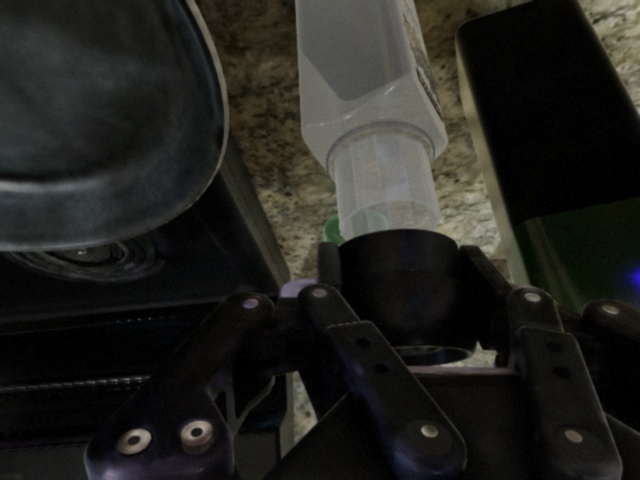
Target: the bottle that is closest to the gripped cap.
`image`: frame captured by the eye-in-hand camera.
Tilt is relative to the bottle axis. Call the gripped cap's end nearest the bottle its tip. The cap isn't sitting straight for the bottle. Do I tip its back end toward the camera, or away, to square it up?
Toward
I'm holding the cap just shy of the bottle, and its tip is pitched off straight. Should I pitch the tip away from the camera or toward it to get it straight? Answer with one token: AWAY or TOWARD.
AWAY
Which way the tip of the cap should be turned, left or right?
It should be turned to the left.
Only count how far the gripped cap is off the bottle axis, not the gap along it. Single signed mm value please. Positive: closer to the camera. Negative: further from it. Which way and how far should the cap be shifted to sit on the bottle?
-4.9
